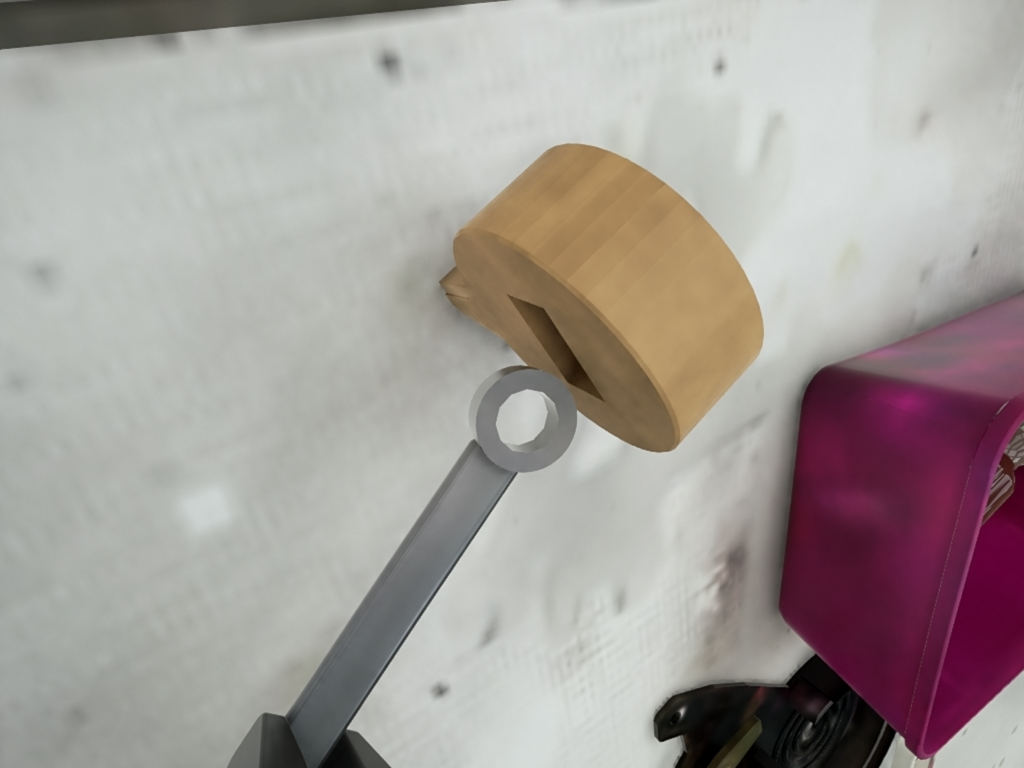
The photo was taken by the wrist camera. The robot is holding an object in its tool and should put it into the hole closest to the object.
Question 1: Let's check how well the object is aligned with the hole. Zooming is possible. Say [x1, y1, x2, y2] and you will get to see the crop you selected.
[230, 210, 740, 720]
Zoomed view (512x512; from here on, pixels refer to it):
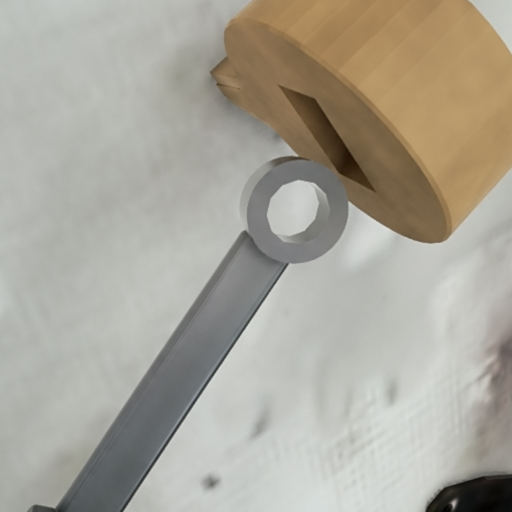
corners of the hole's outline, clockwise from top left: (277, 84), (315, 98), (376, 192), (338, 173)
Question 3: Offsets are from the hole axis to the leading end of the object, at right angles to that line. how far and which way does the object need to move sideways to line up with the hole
2 mm left
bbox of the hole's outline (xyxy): [277, 84, 376, 192]
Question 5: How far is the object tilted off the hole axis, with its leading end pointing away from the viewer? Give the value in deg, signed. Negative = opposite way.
-9
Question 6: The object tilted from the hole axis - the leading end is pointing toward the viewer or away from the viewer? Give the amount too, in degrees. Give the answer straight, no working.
9° toward
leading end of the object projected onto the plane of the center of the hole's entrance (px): (338, 149)
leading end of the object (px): (322, 166)
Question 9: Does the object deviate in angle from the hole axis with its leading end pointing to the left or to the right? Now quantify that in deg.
11° left
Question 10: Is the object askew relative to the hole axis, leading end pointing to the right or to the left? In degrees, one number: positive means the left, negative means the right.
+11
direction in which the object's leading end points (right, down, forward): [0.55, -0.84, 0.03]
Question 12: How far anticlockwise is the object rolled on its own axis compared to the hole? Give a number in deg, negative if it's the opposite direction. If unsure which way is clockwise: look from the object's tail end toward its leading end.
+19
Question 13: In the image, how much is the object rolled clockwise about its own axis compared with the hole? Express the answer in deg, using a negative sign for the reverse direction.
-19
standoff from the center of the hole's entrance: 4 mm
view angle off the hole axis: 74°
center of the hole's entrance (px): (328, 139)
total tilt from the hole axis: 14°
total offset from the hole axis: 2 mm
